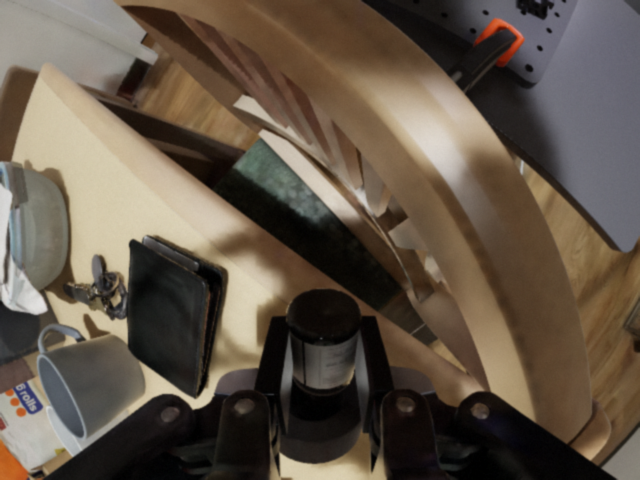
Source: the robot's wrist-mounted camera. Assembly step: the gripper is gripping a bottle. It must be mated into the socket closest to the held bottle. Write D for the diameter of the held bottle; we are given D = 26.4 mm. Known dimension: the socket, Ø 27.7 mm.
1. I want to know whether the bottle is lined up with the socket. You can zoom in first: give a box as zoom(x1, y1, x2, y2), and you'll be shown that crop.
zoom(260, 260, 440, 440)
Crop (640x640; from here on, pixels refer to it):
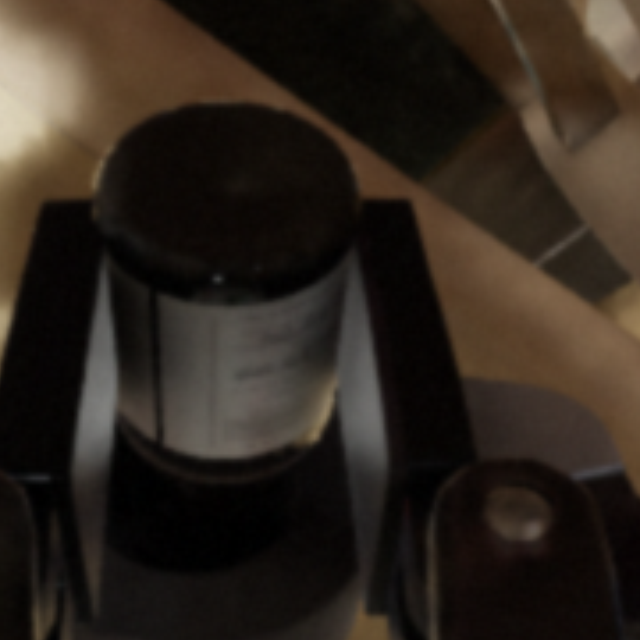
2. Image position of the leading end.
[220, 438]
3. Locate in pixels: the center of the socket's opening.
[189, 481]
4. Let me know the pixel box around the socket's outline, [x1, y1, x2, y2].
[78, 399, 299, 573]
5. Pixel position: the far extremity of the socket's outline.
[191, 399]
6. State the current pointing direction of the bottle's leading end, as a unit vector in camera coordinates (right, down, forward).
[-0.01, 0.87, 0.49]
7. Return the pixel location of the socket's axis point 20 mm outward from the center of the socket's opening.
[188, 383]
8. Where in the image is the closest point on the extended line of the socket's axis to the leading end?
[189, 464]
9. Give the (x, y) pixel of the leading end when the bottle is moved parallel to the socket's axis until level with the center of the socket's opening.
[219, 455]
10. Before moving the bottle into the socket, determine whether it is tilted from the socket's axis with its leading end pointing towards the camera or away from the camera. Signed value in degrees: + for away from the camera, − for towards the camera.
4
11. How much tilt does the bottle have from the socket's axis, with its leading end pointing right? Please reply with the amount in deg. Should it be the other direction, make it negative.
0
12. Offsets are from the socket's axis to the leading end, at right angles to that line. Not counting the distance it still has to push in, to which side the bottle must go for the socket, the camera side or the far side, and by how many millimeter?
To the camera side, 4 mm.
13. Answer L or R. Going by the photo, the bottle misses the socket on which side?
R
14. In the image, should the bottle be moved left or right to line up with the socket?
Left
